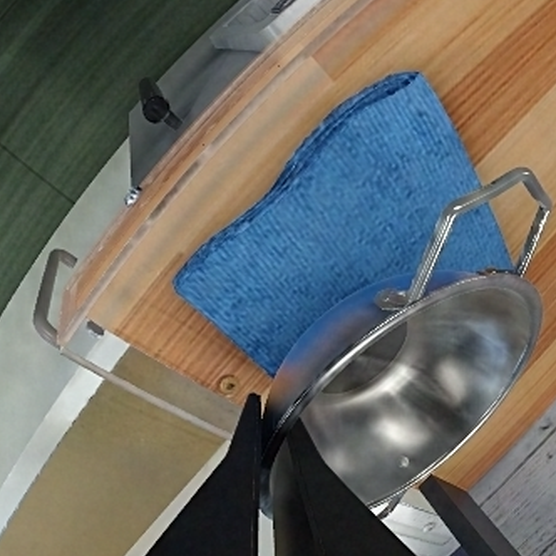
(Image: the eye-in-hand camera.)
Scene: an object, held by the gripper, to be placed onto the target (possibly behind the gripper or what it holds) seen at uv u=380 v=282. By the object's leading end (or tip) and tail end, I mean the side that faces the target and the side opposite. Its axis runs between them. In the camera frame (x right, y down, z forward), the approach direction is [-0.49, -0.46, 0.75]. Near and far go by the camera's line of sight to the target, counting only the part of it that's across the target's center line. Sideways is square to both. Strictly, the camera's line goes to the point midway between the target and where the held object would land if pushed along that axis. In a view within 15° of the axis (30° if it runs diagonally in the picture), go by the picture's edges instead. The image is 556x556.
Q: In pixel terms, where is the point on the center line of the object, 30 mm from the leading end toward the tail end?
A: (417, 422)

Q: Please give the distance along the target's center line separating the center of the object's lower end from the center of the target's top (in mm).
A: 27.1 mm

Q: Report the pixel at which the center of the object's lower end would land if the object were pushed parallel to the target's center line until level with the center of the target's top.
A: (326, 309)

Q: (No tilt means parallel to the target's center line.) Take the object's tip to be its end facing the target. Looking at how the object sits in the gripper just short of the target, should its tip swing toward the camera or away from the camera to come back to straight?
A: Its tip should swing 14° away from the camera.

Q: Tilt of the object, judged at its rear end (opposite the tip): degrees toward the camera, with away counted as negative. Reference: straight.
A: -14°

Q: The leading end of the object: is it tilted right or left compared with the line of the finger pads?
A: Left
